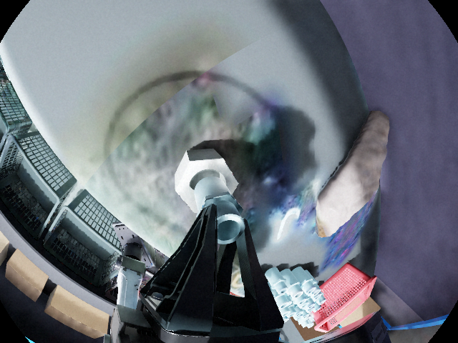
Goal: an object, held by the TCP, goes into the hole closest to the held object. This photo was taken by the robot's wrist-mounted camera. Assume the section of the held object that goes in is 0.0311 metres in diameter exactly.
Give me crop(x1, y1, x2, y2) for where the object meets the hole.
crop(150, 140, 250, 240)
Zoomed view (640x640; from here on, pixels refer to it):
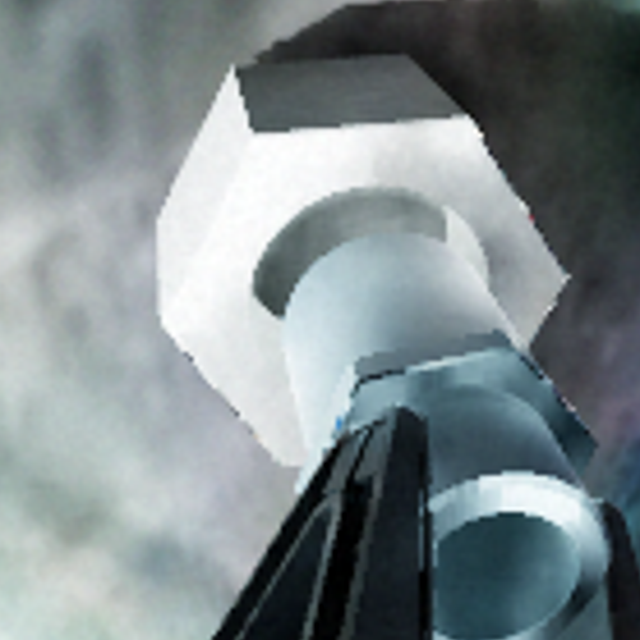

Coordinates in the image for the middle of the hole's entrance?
[370, 301]

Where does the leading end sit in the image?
[387, 329]

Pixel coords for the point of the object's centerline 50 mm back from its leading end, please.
[471, 521]

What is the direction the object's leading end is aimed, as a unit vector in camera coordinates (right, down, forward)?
[-0.27, -0.33, 0.90]

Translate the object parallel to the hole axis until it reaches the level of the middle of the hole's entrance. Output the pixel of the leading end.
[386, 326]

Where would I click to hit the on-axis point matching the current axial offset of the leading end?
[372, 304]

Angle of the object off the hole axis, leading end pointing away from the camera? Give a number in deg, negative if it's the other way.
0

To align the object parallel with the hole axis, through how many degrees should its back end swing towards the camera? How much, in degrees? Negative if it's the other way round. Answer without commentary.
0

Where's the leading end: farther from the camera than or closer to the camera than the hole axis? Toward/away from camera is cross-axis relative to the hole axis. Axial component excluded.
Farther

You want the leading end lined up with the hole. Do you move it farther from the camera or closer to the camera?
Closer
